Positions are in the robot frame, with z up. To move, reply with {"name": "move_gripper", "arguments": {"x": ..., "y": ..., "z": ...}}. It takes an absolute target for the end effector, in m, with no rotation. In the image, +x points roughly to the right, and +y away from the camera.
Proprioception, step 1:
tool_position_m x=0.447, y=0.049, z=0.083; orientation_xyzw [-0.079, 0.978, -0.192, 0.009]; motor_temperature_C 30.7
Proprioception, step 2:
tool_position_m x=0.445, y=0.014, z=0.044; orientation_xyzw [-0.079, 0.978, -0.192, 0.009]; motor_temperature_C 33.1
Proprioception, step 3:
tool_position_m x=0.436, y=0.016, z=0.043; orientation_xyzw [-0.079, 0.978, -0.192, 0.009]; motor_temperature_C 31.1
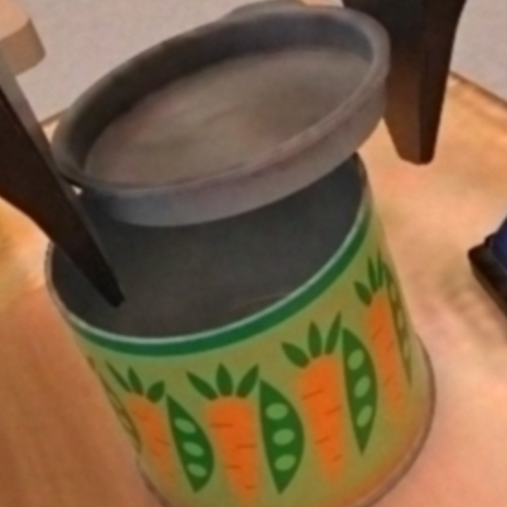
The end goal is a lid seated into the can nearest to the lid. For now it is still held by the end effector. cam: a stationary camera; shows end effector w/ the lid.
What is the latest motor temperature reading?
31.1 C
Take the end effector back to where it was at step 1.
{"name": "move_gripper", "arguments": {"x": 0.447, "y": 0.049, "z": 0.083}}
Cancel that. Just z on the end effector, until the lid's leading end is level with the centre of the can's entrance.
{"name": "move_gripper", "arguments": {"x": 0.436, "y": 0.016, "z": 0.032}}
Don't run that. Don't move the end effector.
{"name": "move_gripper", "arguments": {"x": 0.436, "y": 0.016, "z": 0.043}}
